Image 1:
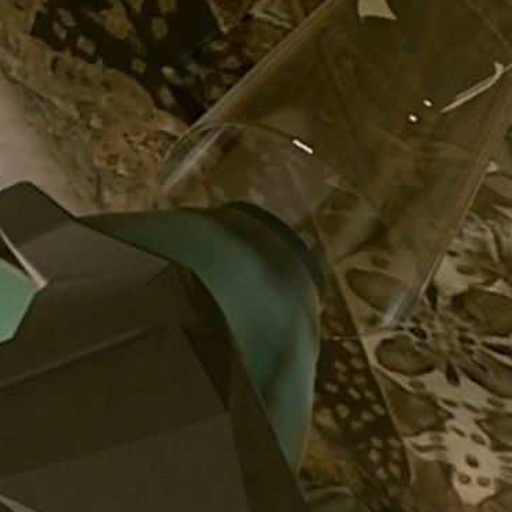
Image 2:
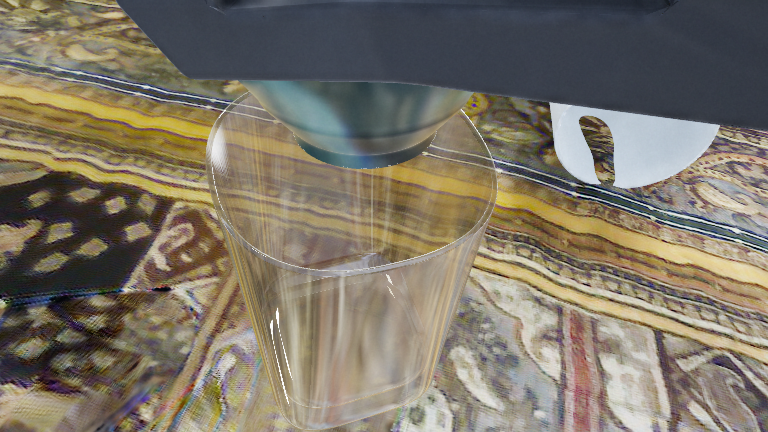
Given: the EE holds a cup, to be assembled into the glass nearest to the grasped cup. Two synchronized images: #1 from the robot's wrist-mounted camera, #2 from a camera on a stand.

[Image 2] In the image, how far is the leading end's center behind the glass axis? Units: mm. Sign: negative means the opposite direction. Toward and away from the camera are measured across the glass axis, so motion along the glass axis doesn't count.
1.5
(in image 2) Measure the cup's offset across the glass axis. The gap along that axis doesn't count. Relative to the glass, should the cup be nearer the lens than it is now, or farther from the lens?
Nearer
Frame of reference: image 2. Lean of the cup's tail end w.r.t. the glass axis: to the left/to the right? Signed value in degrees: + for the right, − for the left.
-4
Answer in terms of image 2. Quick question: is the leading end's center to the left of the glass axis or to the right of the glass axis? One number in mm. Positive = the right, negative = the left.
2.7
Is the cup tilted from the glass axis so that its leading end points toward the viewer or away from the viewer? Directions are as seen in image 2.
toward
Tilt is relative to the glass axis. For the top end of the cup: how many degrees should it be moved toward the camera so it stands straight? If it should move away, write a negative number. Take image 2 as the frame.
+7°
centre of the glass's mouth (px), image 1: (280, 242)
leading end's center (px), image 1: (267, 260)
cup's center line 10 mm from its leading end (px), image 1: (239, 288)
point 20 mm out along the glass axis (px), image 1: (234, 304)
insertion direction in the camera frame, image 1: [0.57, -0.70, 0.43]
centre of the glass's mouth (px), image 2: (352, 154)
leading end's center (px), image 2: (365, 125)
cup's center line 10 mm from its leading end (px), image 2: (364, 86)
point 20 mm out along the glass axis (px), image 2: (354, 85)
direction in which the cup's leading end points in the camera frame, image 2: [-0.01, 0.73, 0.68]
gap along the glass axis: 7.8 mm
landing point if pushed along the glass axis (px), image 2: (363, 150)
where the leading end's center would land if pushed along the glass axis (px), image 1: (285, 237)
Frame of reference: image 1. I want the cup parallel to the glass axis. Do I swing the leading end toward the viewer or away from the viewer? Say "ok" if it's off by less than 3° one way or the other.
ok
